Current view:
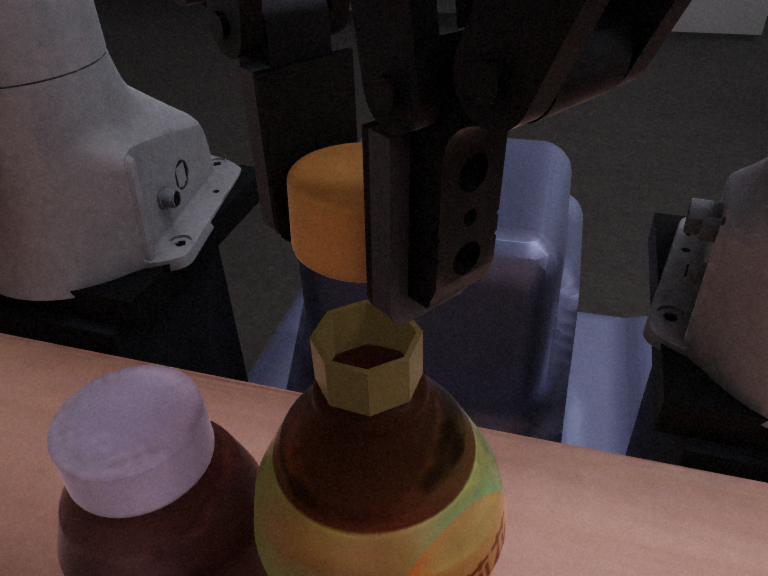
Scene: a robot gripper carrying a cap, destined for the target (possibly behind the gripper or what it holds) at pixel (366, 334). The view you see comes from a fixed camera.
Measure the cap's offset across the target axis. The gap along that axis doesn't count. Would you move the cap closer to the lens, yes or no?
Yes

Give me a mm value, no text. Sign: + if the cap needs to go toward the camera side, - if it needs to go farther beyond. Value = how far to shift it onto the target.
1.5

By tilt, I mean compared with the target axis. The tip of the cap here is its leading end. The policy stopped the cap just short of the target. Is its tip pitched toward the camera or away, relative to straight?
Its tip is pitched toward the camera.

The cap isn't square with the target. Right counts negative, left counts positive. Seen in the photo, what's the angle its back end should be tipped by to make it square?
2.2°

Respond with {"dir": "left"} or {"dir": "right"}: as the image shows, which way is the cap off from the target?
{"dir": "right"}

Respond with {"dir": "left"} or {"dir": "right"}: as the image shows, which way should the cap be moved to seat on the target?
{"dir": "left"}
